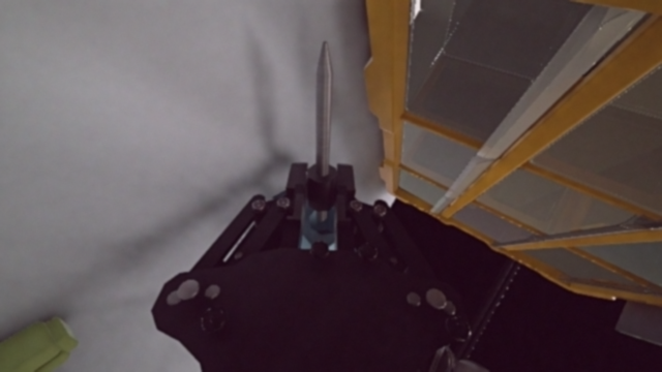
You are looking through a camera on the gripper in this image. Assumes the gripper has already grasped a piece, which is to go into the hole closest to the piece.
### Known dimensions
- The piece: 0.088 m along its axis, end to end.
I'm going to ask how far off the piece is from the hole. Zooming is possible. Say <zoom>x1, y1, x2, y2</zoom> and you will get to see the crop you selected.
<zoom>270, 120, 400, 250</zoom>
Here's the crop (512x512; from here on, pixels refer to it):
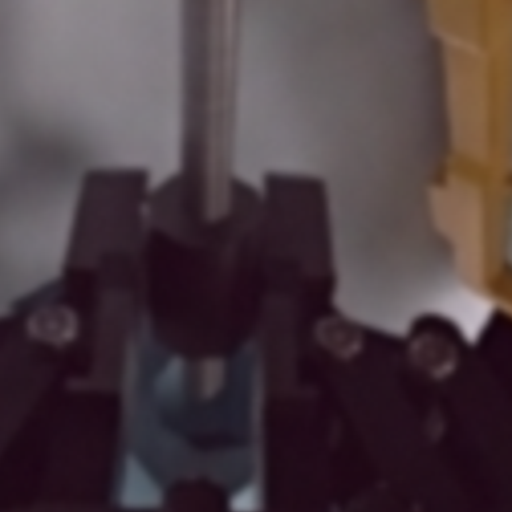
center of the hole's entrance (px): [217, 394]
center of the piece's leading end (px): [201, 392]
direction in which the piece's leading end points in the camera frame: [-0.04, 0.73, 0.68]
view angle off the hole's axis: 32°
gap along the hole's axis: 1 mm
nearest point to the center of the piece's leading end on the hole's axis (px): [217, 390]
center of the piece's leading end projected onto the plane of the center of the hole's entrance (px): [201, 397]
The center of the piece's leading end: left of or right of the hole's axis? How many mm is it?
left, 2 mm
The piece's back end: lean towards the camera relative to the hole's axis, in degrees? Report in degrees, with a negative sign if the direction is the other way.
-7
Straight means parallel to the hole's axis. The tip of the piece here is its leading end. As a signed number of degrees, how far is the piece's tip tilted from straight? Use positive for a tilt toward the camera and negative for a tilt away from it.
+7°
